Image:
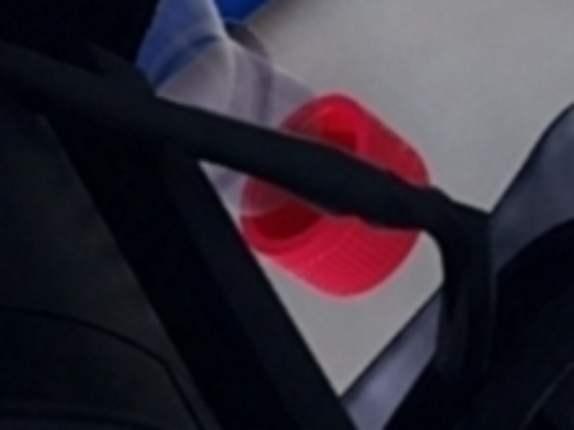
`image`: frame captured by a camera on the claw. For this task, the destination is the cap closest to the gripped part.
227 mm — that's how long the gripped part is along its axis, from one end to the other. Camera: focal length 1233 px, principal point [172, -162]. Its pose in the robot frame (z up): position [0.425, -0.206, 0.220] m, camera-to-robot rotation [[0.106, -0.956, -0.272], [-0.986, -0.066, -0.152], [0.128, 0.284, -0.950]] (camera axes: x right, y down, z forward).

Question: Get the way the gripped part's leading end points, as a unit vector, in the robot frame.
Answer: [-0.52, -0.80, -0.32]
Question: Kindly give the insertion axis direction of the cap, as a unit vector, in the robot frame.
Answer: [-0.58, -0.81, -0.05]
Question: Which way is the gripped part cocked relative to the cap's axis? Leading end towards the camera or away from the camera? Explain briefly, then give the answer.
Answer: If it were straight, the gripped part would be seen about 59° from end-on
It's seen about 45° from end-on
Its back end leans 59 - 45 = 14° towards the camera, so its leading end points away from the camera
Final answer: away
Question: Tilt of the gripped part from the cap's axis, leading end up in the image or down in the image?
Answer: up
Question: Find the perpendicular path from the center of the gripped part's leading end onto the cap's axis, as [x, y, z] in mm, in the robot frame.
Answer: [-0.6, 0.5, -1.5]
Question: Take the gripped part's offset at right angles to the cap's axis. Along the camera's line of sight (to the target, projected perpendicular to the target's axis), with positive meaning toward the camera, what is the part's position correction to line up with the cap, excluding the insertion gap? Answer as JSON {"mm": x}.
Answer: {"mm": -1.7}
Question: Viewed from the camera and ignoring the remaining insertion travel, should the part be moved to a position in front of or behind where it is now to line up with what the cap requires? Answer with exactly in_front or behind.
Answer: behind
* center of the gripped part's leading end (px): [264, 142]
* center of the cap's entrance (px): [302, 172]
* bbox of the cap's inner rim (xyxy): [250, 108, 357, 240]
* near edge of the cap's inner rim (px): [338, 198]
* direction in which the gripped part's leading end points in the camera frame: [0.69, 0.46, 0.56]
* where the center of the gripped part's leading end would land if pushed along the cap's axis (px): [307, 173]
